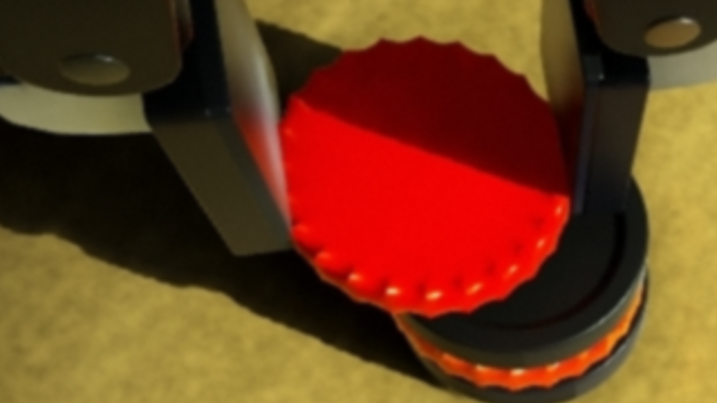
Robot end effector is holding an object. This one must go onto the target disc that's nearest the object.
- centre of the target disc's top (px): [512, 225]
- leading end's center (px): [428, 187]
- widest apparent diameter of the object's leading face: 292 px
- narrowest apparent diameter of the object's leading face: 255 px
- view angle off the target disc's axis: 26°
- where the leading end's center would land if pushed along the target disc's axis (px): [430, 198]
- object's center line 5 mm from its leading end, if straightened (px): [423, 166]
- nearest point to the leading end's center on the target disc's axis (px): [511, 215]
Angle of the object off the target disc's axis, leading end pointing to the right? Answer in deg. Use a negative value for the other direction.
-1
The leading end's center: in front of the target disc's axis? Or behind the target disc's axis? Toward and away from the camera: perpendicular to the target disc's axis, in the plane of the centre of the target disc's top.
behind
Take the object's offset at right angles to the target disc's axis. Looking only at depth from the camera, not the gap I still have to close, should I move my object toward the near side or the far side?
Toward the near side.
